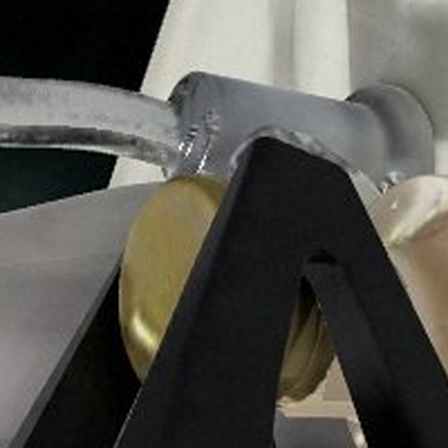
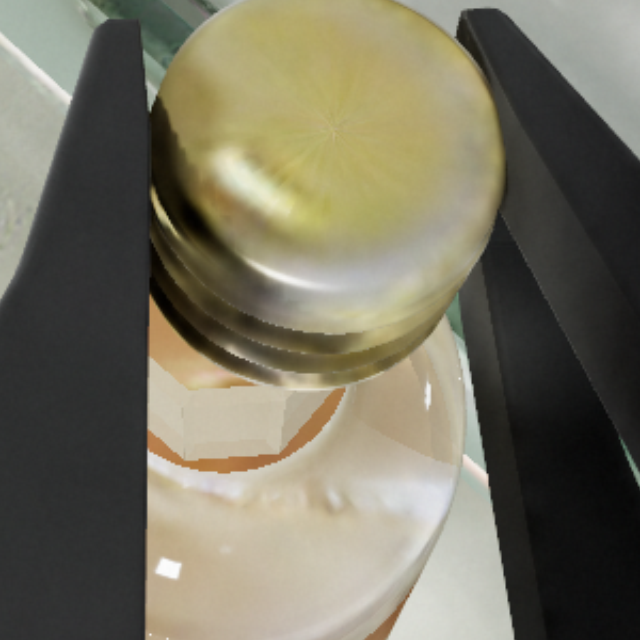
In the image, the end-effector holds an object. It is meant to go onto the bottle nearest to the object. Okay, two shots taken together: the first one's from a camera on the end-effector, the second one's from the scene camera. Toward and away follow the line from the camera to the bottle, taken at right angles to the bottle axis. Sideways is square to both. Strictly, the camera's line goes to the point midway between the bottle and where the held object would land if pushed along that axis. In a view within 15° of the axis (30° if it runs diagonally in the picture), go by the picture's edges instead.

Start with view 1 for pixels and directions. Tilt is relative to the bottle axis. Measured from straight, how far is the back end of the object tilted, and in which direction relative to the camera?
4°, toward the camera
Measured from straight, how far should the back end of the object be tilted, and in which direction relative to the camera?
4°, away from the camera
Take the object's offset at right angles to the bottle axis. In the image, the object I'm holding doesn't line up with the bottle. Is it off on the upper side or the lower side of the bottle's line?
upper
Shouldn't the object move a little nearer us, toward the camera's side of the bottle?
No
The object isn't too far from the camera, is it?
No, it isn't.
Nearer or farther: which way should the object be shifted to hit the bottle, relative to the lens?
Farther
